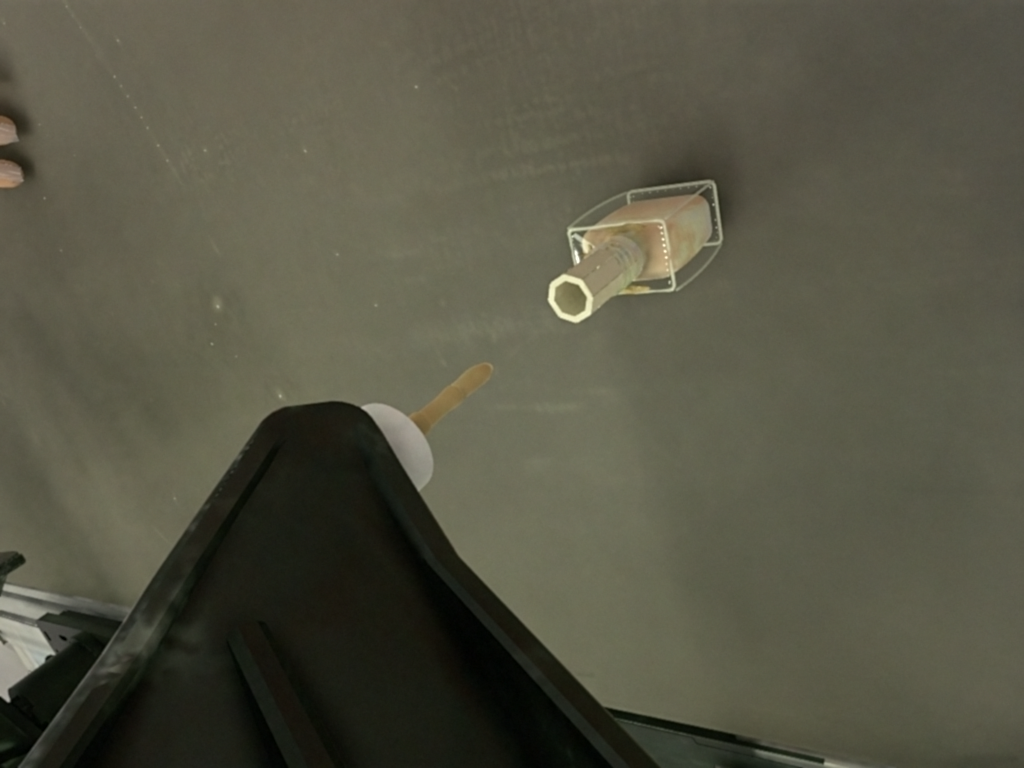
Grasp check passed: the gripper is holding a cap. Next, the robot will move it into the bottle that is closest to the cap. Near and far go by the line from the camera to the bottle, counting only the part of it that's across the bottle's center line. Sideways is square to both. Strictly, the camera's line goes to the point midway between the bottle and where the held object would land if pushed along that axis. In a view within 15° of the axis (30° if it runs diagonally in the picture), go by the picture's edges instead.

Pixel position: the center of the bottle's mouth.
x=570, y=298
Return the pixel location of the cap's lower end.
x=487, y=367
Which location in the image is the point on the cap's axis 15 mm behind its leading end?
x=438, y=408
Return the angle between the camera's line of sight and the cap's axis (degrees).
43
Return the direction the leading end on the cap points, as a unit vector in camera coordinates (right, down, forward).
[0.50, -0.46, 0.74]
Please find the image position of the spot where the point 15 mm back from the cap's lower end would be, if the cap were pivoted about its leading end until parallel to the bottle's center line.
x=437, y=406
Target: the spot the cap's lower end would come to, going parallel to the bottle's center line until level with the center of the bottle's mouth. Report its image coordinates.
x=585, y=289
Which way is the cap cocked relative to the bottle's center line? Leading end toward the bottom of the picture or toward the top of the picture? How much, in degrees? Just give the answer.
1 deg up
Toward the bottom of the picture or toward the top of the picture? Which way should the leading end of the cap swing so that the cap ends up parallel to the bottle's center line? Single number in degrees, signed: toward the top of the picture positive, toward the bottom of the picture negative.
-1
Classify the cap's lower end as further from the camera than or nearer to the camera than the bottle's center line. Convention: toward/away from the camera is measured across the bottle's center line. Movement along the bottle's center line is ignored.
Nearer
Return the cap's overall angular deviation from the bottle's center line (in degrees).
1
